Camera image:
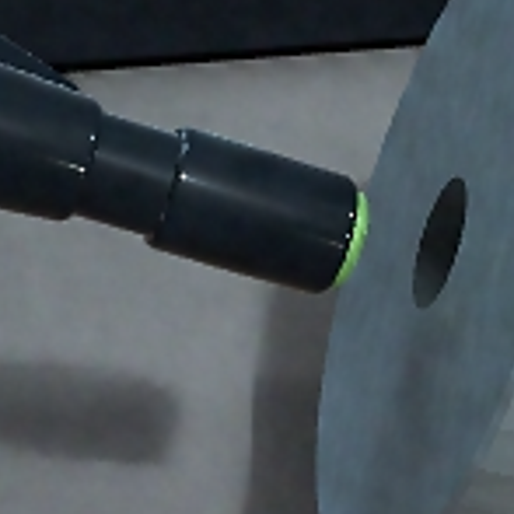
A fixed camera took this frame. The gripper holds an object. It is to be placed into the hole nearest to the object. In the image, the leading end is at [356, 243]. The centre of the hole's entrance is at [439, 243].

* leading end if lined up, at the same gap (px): [359, 219]
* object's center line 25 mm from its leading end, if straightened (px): [46, 151]
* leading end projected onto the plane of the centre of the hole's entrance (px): [437, 267]
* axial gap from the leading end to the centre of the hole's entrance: 7 mm
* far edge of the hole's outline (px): [421, 238]
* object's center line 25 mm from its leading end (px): [46, 151]
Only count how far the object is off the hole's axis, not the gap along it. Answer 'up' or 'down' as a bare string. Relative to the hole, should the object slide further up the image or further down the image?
up
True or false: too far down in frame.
True
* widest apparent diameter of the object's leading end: 102 px
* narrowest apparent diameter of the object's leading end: 26 px
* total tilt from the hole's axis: 0 degrees
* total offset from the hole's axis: 2 mm
